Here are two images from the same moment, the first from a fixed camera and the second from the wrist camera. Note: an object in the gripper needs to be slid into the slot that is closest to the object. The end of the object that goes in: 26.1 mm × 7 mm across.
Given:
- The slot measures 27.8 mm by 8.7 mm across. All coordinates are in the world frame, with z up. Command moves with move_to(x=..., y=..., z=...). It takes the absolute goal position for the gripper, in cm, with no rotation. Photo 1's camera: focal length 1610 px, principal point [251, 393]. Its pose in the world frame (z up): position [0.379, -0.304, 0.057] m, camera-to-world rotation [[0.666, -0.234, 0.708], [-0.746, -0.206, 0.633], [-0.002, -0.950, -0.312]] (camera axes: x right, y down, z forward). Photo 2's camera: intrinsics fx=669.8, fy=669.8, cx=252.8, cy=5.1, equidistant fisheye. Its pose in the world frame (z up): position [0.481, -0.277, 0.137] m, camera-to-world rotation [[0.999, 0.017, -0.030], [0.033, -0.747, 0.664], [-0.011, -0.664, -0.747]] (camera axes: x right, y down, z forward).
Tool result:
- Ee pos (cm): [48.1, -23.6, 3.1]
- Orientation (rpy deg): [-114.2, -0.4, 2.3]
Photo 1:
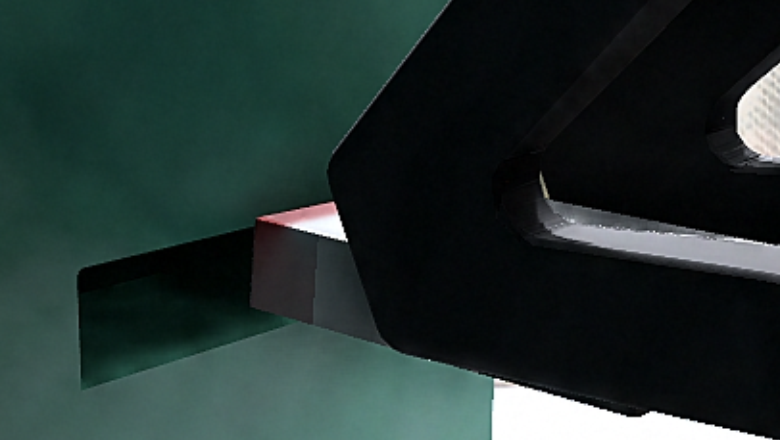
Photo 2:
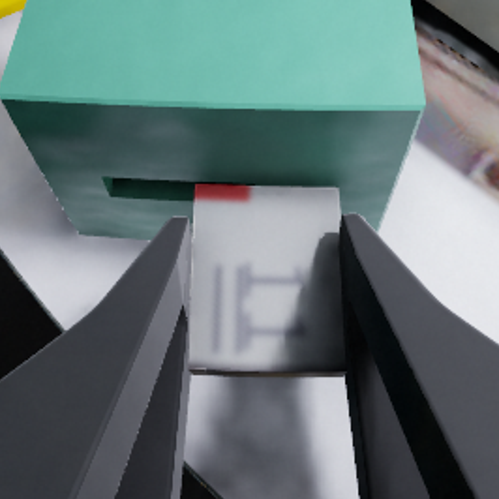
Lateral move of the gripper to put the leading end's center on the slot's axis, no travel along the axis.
move_to(x=46.5, y=-23.6, z=2.9)

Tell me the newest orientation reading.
[-114.2, -0.4, 2.3]
